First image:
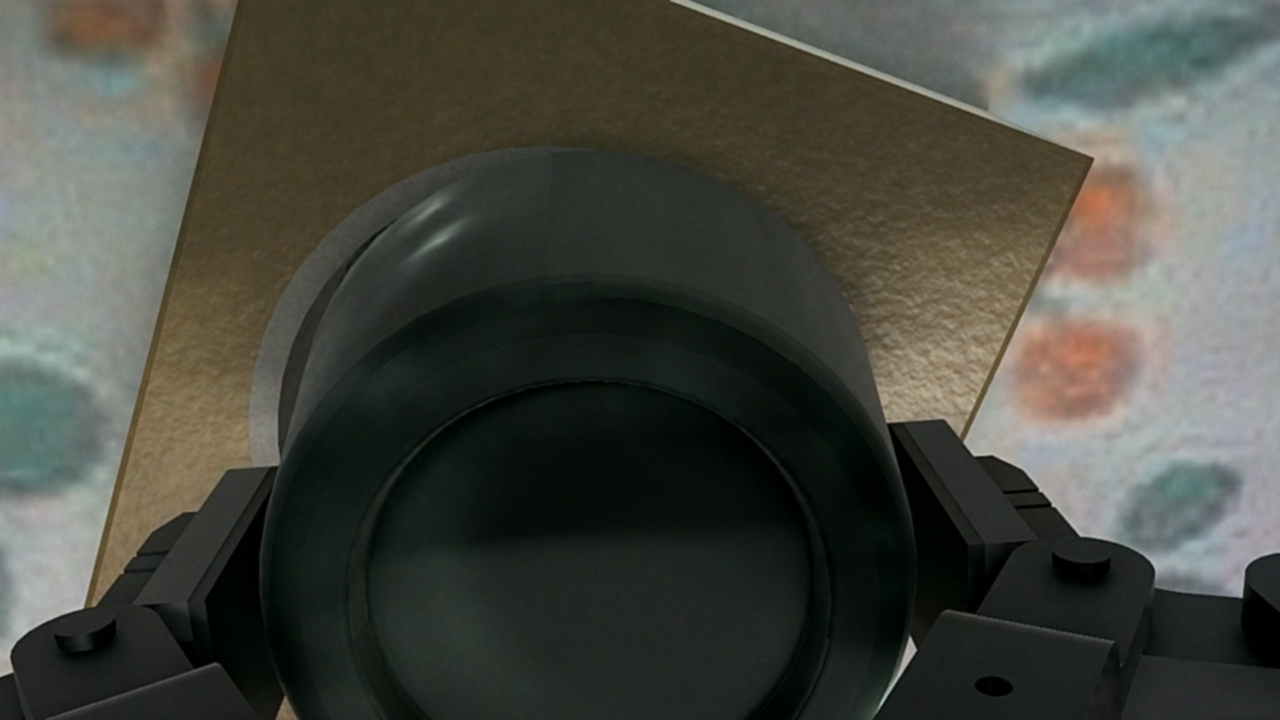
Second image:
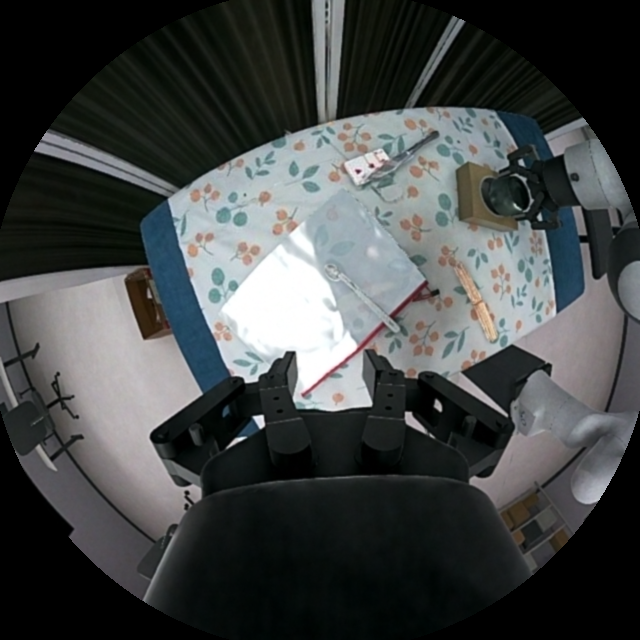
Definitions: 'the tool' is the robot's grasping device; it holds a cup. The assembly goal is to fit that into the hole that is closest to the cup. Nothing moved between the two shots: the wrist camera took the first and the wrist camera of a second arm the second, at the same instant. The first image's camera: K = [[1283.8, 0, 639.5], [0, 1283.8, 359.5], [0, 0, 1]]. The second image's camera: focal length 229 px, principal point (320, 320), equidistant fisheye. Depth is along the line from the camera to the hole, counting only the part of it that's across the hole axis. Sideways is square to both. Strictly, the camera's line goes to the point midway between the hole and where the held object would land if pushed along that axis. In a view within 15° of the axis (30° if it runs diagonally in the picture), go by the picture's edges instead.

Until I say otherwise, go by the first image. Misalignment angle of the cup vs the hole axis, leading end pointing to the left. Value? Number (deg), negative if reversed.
1

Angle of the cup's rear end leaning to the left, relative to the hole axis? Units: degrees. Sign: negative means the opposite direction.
-1

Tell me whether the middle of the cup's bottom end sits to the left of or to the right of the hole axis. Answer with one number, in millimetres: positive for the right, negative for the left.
5.4

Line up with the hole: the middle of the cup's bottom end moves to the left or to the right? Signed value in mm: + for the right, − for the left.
-5.4

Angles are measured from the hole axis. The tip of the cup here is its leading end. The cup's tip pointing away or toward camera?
away

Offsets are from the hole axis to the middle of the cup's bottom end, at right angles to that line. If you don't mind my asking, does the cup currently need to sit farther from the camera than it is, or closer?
farther

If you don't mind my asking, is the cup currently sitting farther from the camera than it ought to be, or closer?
closer

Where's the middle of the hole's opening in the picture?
(551, 446)

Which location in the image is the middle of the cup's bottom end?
(590, 439)

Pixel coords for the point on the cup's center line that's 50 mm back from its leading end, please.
(591, 612)

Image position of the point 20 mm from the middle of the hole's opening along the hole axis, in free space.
(544, 503)

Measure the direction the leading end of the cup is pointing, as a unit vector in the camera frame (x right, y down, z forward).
[-0.04, -0.28, 0.96]

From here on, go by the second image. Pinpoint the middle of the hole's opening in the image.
(495, 196)

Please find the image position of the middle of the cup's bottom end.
(502, 197)

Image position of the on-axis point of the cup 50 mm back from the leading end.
(520, 192)

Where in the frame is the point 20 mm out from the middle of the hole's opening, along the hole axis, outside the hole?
(502, 193)

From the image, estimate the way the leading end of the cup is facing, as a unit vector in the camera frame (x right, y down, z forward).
[-0.01, -0.23, 0.97]

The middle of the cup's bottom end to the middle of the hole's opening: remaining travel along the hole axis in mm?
11.8 mm

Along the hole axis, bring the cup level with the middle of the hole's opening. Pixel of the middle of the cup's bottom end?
(498, 198)

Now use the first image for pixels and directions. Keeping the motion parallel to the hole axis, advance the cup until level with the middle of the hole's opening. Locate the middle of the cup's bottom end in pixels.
(592, 409)
